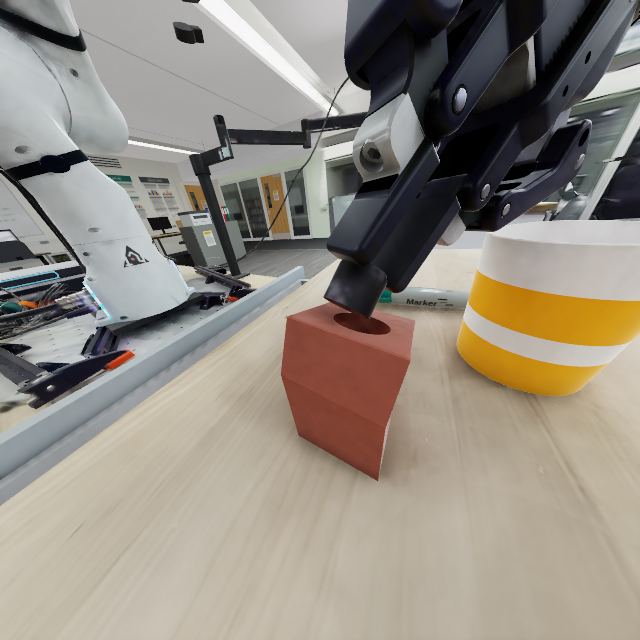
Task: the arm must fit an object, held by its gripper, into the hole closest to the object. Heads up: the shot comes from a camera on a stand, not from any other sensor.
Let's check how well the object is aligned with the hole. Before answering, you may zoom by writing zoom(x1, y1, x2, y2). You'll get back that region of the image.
zoom(260, 220, 430, 390)
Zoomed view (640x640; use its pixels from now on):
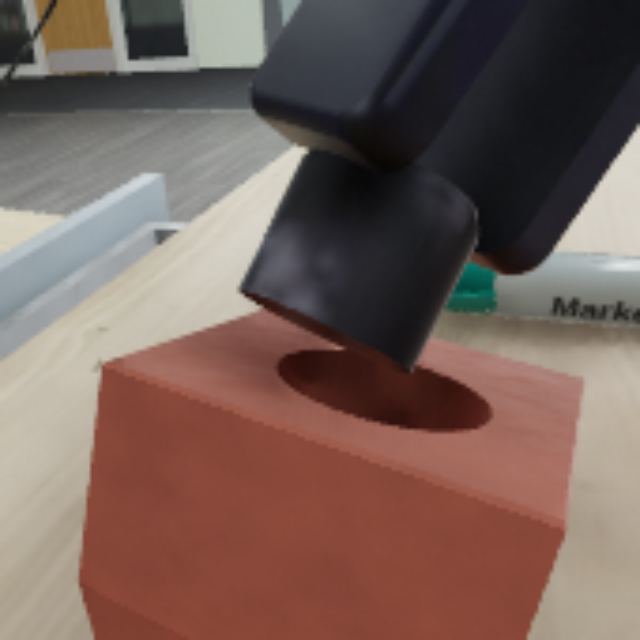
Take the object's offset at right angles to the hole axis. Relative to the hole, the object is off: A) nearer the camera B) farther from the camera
A
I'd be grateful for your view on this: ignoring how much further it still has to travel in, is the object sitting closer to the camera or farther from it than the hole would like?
closer
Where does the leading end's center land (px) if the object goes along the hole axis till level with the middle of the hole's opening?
(313, 376)
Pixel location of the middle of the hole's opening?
(382, 385)
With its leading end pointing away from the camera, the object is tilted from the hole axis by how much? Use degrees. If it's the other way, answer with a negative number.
-19.1
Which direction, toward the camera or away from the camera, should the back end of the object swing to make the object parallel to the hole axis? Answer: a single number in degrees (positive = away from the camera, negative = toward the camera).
-19.1
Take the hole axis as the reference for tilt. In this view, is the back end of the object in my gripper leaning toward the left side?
No
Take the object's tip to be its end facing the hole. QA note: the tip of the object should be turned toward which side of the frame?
Right
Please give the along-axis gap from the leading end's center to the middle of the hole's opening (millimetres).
5 mm
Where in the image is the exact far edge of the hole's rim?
(384, 356)
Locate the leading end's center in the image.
(323, 332)
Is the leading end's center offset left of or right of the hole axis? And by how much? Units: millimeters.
left, 7 mm
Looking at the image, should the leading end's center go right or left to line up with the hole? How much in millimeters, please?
right, 7 mm
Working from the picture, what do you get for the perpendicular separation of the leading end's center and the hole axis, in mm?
8 mm
